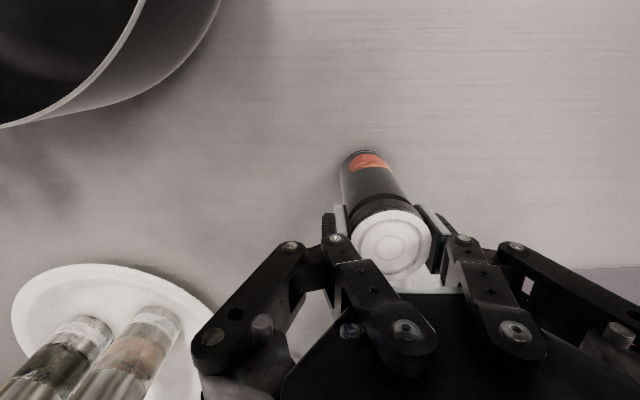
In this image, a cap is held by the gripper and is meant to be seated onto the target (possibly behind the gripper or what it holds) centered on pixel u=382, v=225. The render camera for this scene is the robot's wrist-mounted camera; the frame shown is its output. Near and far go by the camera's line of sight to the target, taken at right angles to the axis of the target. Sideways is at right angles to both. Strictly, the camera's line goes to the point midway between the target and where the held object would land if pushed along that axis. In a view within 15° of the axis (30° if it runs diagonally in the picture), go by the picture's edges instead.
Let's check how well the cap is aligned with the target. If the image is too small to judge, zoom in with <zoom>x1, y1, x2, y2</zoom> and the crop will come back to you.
<zoom>320, 140, 450, 270</zoom>
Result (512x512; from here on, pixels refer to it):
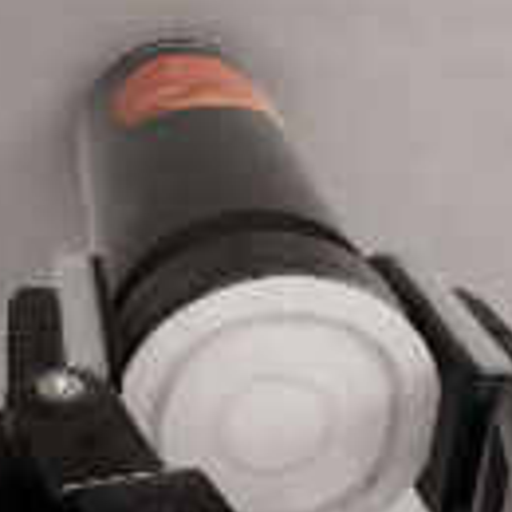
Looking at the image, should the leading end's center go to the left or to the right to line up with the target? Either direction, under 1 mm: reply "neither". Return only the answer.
neither
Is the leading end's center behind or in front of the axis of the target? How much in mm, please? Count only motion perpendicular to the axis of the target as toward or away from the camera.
3.6 mm in front
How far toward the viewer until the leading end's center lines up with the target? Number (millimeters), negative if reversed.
-3.6
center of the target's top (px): [245, 338]
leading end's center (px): [253, 370]
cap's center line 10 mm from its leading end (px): [269, 413]
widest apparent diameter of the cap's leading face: 311 px
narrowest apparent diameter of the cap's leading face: 258 px
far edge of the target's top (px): [283, 447]
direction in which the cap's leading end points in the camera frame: [0.00, -0.43, 0.91]
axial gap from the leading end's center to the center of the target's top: 13.9 mm
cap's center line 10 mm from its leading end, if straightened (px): [268, 413]
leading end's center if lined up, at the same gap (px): [263, 391]
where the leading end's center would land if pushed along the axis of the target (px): [235, 318]
